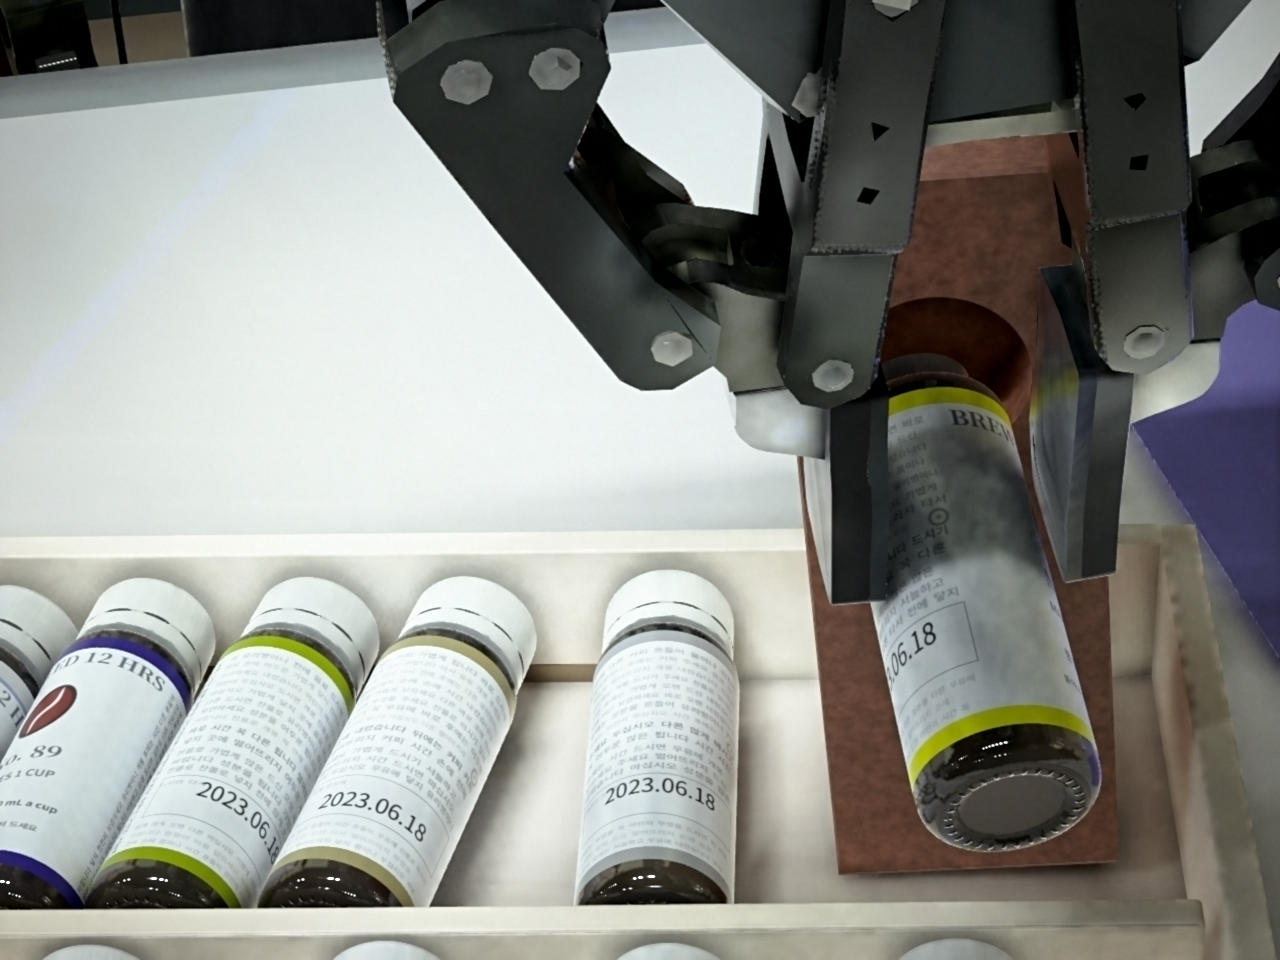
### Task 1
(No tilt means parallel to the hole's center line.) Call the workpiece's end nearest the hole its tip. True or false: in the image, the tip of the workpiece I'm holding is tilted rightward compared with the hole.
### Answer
False
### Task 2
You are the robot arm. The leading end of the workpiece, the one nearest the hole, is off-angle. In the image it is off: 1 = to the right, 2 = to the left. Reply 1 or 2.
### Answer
2
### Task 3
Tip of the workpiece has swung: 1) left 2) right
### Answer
1
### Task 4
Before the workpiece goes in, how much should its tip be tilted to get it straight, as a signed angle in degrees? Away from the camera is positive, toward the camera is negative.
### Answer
+17°
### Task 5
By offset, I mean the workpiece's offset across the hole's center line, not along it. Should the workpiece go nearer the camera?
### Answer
No
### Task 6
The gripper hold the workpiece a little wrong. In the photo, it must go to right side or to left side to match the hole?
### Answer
Right side
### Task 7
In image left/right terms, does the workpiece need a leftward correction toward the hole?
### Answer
No
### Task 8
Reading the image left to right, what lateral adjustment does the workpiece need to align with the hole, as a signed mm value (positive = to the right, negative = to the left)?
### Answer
+3.5 mm
